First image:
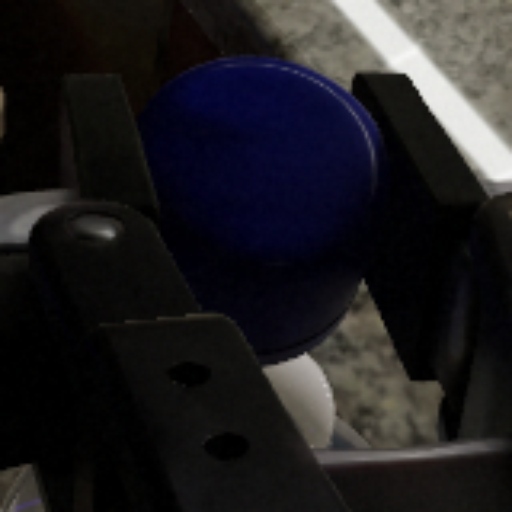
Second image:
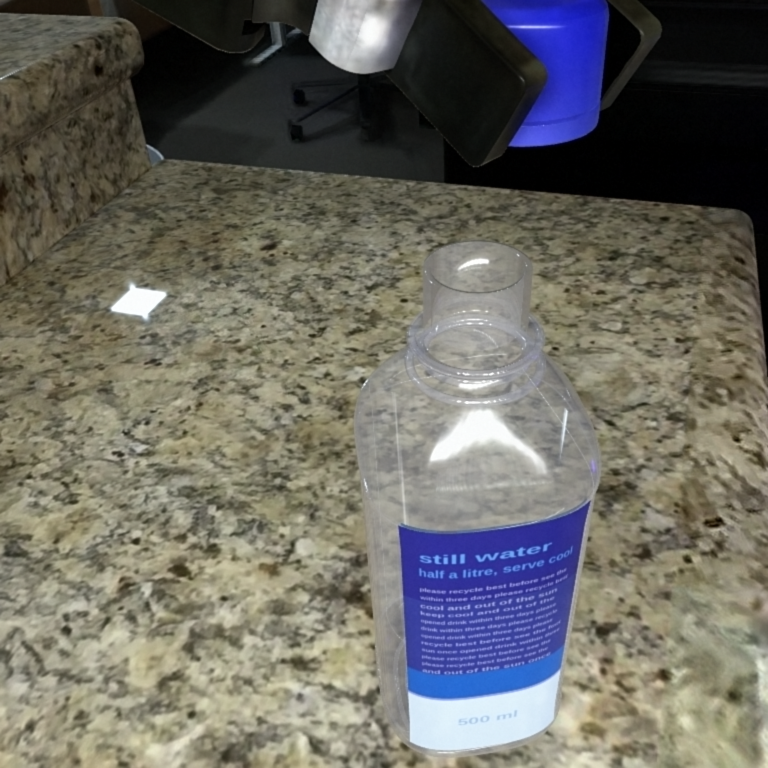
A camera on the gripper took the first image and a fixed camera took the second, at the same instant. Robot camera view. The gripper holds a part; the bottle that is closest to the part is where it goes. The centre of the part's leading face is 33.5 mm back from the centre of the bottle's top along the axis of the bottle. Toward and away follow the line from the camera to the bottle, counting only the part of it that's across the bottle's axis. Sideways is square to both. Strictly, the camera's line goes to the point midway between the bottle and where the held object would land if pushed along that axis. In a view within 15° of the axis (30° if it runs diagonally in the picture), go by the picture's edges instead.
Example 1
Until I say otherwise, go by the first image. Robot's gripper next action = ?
Shift the part 7.6 mm right and 2.2 mm towards the camera. Then guide it straight on.
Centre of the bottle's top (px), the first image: (247, 406)
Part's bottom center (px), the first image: (236, 257)
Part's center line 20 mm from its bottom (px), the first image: (259, 168)
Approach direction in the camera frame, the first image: [-0.01, 0.66, 0.76]
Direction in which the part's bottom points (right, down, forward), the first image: [0.01, 0.64, 0.77]
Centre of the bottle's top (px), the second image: (477, 266)
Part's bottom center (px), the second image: (520, 119)
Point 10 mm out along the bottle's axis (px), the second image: (478, 227)
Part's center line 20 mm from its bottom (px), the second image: (526, 13)
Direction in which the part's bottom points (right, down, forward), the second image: [0.04, 0.80, 0.60]
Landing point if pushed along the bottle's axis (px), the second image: (511, 263)
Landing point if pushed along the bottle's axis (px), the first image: (201, 376)
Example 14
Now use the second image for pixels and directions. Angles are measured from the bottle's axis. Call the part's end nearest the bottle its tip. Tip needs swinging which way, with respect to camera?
Away from the camera.
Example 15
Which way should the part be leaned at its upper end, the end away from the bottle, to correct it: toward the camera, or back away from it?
Toward the camera
